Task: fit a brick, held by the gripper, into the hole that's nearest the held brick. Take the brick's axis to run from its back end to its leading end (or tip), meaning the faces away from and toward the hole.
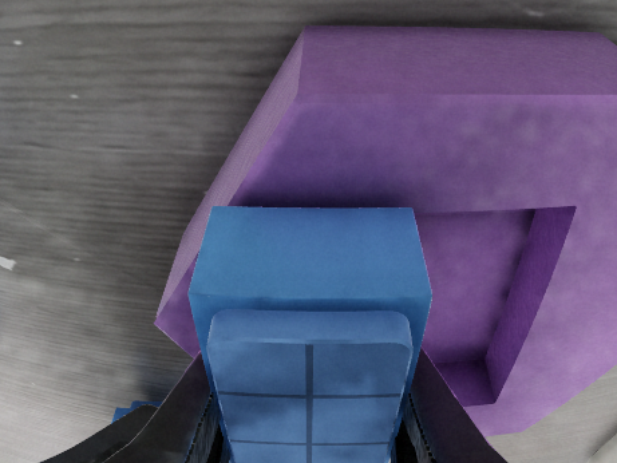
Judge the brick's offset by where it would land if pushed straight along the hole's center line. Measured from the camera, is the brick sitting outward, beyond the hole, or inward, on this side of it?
Inward

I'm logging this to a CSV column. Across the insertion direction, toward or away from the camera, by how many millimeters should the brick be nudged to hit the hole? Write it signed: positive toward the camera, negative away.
-8.0

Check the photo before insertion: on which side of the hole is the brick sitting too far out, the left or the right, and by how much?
The left, 28.5 mm

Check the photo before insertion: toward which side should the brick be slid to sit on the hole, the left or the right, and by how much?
The right, 28.5 mm

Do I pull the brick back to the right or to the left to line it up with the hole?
right
